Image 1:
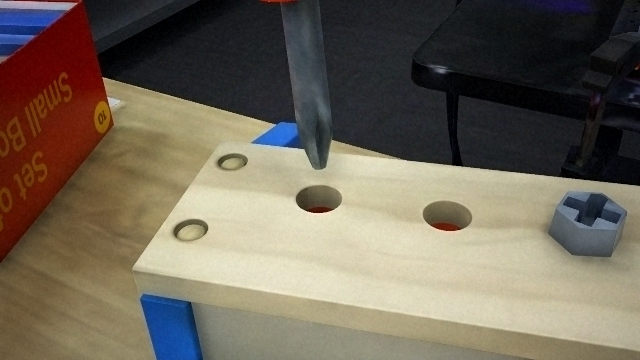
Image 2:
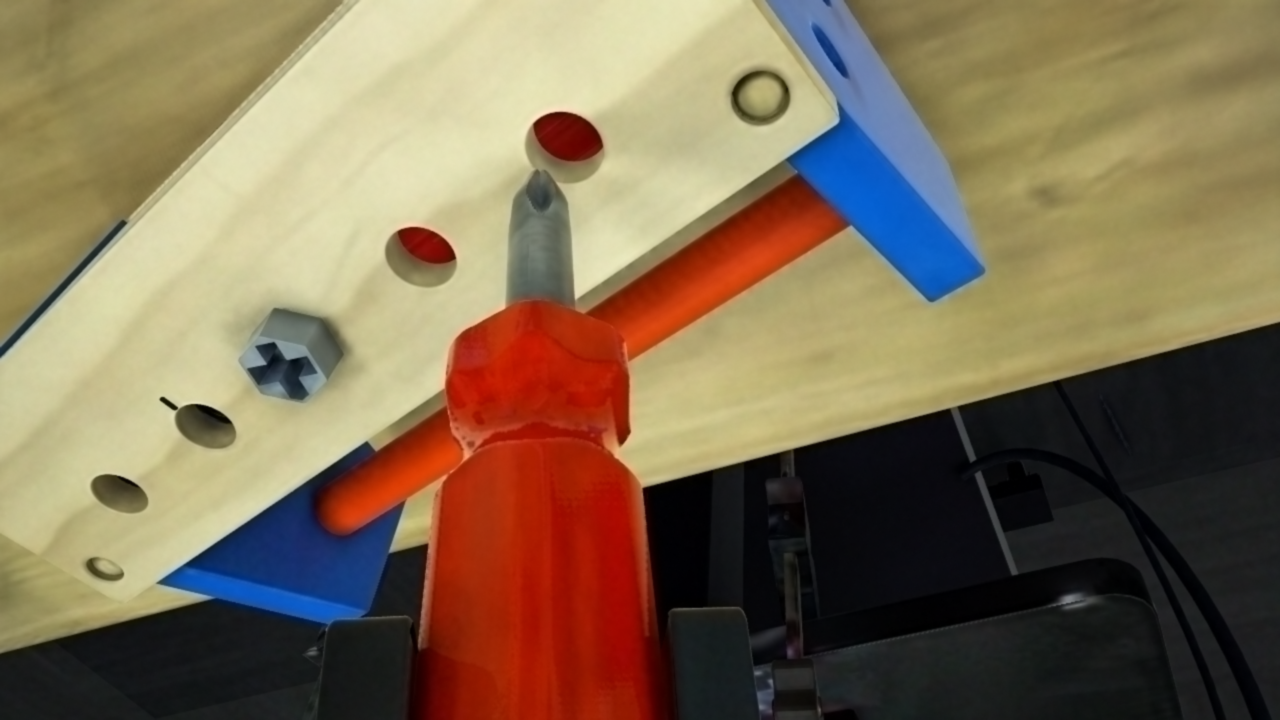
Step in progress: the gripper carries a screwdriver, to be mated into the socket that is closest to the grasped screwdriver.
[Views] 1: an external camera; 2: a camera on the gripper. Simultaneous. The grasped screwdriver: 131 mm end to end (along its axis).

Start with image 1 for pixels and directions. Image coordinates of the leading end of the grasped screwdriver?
(319, 167)
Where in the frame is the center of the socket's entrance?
(319, 198)
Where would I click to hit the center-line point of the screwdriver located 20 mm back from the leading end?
(312, 106)
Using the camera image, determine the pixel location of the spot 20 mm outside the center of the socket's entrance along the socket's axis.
(316, 145)
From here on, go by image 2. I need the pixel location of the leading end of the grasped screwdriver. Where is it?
(539, 178)
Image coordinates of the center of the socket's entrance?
(564, 149)
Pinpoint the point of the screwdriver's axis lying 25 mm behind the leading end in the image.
(539, 257)
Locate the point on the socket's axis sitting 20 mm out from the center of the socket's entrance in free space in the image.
(547, 202)
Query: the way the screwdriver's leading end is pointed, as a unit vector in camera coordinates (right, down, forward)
[-0.08, -0.64, 0.76]
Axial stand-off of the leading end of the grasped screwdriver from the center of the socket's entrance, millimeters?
13.6 mm
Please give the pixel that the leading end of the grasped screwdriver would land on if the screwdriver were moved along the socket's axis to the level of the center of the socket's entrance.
(551, 143)
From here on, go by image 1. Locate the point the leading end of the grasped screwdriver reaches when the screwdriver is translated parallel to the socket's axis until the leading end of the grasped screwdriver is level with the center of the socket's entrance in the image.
(320, 203)
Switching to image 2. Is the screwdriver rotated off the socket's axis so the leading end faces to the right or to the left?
Left
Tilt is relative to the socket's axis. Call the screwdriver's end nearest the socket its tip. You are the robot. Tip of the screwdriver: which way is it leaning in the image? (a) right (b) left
b
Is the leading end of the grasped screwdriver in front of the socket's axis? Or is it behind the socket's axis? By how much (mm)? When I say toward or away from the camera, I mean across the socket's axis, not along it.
0.2 mm in front
